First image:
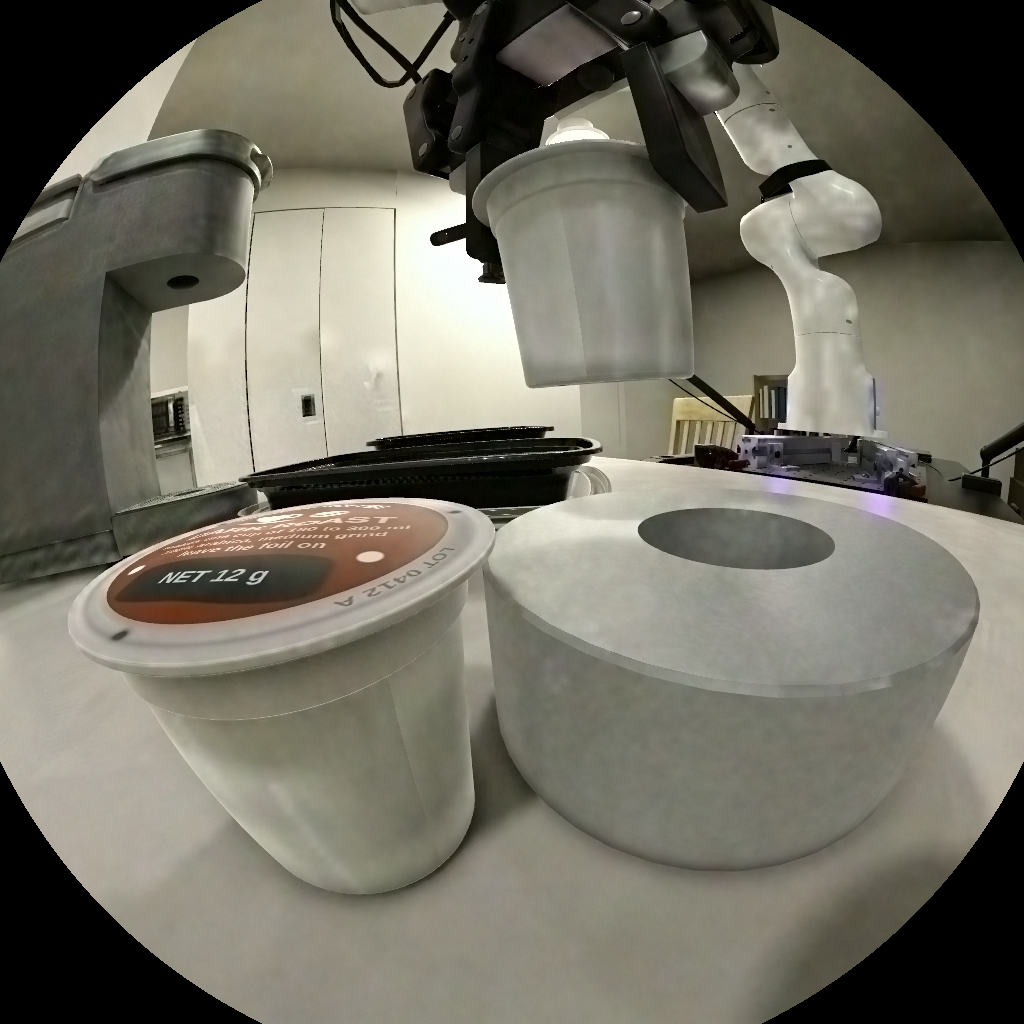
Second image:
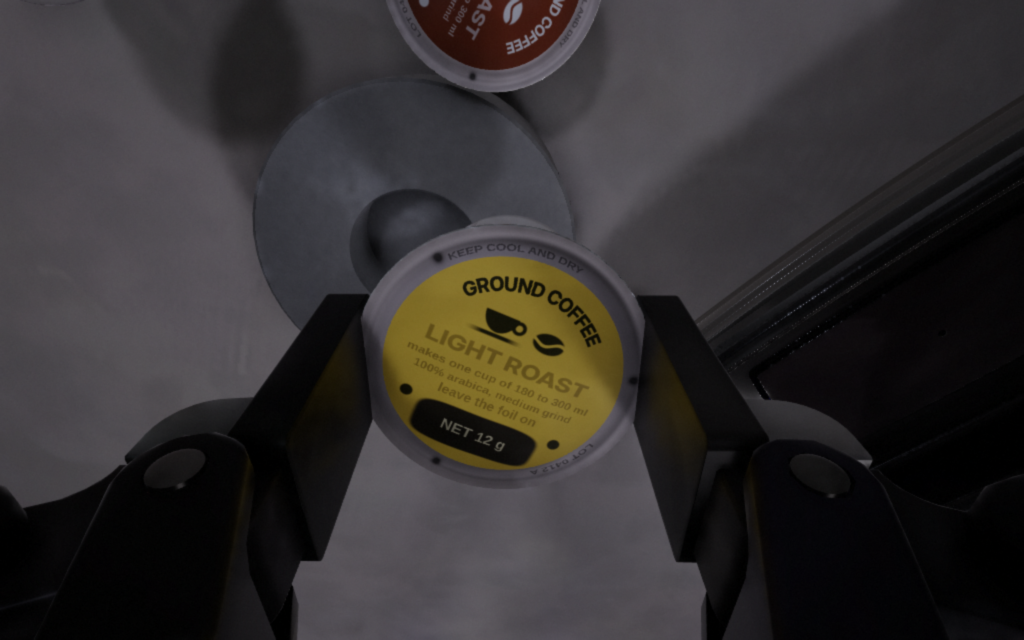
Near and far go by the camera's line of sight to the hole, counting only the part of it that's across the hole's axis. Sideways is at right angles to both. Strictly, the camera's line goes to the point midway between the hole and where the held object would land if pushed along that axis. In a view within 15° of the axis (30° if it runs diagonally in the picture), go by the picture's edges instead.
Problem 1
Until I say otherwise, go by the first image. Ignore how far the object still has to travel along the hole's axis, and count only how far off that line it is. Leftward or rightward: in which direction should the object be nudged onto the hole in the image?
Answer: Rightward
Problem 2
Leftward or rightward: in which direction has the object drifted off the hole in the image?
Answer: Leftward
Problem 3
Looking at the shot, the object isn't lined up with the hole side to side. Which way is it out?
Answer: Left
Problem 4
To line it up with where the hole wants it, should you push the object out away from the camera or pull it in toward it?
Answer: Pull in
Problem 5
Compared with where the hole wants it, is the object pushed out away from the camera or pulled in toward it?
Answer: Pushed out
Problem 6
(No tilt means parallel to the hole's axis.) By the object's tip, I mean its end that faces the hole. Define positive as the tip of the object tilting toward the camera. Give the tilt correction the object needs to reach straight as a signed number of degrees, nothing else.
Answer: 4.9
